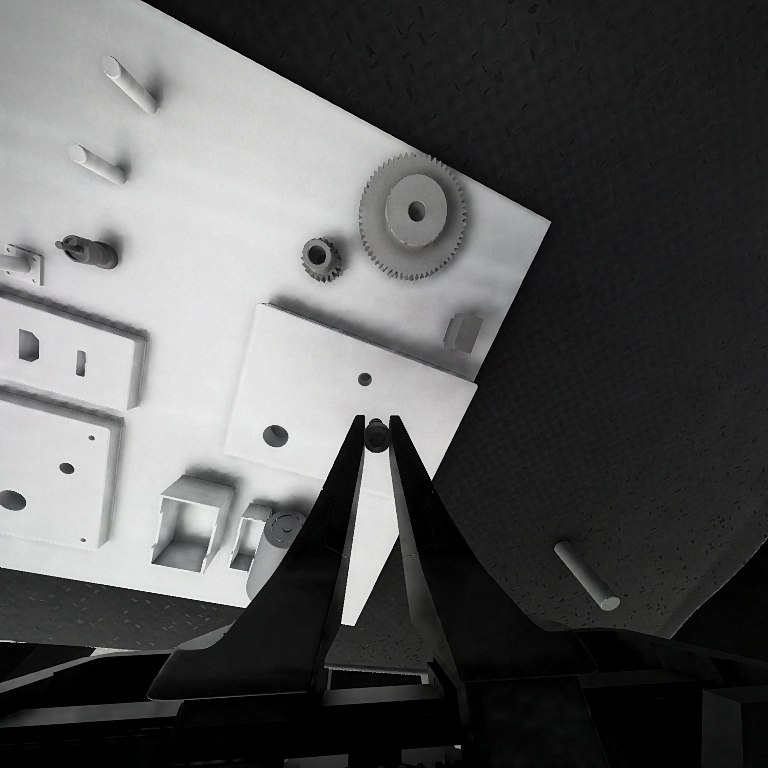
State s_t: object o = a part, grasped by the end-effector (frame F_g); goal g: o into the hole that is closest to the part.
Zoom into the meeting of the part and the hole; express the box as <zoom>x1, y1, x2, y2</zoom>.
<zoom>300, 350, 450, 500</zoom>
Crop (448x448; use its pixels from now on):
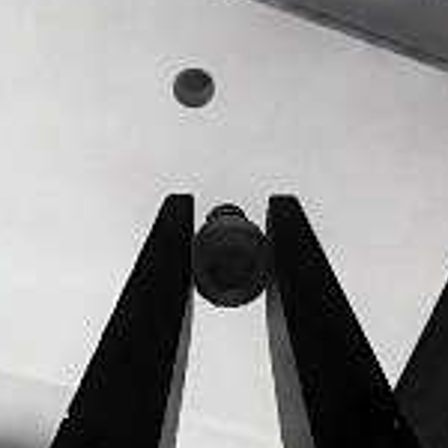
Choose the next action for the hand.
Swing the part's tail end 13° to the far side, pivoting on its leading end. Move the part 5 mm left and 19 mm to the near side. Then slide it straight in.
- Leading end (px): [226, 223]
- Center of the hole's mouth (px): [194, 88]
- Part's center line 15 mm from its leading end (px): [228, 244]
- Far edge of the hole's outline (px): [195, 107]
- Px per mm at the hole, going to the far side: 4.4
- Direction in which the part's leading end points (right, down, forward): [-0.06, -0.05, 1.00]
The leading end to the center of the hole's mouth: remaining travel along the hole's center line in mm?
Hard to tell when looking along the axis: probably 19 to 35 mm. A look from the side would help.
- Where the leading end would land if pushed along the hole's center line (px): [221, 167]
